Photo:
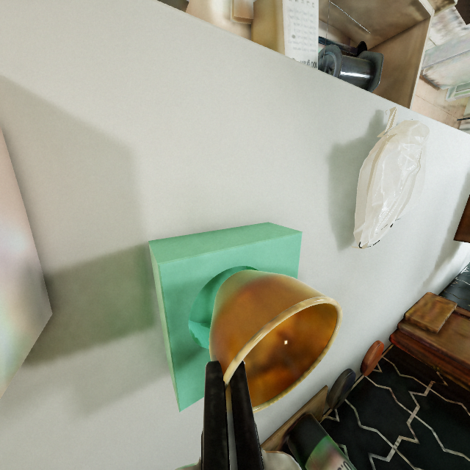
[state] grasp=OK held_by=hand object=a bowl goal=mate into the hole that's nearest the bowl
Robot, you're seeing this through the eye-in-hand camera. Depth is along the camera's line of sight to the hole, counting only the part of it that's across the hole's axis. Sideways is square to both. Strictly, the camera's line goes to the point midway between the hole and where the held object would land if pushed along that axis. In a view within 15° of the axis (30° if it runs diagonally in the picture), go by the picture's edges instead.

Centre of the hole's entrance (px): [233, 308]
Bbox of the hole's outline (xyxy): [188, 265, 268, 349]
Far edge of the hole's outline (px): [253, 328]
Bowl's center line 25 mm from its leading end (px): [259, 318]
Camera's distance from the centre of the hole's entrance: 14.2 cm
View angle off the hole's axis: 48°
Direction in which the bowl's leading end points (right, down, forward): [-0.46, -0.40, 0.80]
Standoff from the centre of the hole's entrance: 3 mm
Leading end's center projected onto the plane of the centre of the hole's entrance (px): [236, 289]
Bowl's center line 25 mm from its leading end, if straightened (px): [261, 312]
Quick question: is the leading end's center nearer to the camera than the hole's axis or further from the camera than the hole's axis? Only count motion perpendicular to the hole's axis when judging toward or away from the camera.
Nearer
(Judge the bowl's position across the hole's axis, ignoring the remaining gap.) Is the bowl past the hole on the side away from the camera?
No
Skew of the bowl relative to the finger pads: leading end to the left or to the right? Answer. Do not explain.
Left
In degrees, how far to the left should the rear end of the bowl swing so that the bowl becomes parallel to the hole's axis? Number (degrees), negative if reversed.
-7
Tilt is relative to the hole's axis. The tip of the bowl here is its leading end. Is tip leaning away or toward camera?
toward
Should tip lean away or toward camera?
away
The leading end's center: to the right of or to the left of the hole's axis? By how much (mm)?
Right, 11 mm
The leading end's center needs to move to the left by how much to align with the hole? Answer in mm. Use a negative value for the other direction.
11
